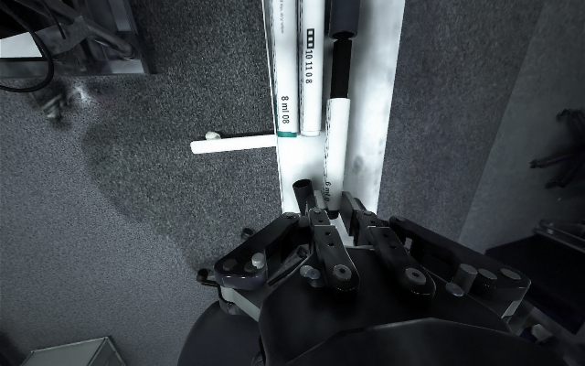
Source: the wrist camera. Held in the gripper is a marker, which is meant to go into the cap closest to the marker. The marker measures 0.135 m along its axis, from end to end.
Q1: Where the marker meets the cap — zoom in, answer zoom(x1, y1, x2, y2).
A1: zoom(270, 10, 380, 120)
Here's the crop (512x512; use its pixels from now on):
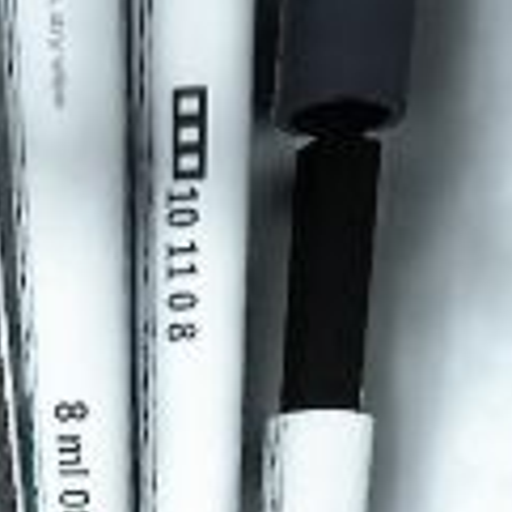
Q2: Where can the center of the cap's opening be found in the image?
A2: (339,115)
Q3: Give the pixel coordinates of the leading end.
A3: (338,154)
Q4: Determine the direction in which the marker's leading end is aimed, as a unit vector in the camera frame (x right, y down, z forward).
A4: [0.02, -0.97, -0.24]
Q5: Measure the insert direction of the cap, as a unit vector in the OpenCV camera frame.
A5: [0.02, -0.93, -0.38]
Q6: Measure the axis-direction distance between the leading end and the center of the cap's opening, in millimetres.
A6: 4.2
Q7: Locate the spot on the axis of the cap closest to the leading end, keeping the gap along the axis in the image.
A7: (336,149)
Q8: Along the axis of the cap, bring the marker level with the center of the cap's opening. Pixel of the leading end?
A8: (341,121)
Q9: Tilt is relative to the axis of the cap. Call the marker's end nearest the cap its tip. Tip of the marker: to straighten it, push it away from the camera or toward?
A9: Toward
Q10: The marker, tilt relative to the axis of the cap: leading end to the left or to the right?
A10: Left
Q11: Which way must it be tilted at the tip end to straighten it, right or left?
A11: right
